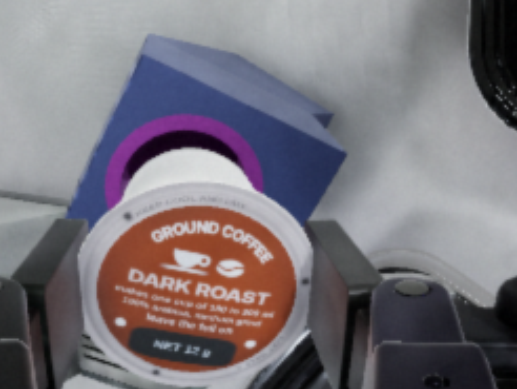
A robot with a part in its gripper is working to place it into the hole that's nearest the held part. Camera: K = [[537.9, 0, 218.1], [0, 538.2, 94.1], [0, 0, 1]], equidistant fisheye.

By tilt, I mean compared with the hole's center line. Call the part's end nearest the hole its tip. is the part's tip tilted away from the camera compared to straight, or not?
yes
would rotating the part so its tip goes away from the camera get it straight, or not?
no
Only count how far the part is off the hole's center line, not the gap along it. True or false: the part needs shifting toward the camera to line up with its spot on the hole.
False
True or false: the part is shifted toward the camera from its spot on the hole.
True
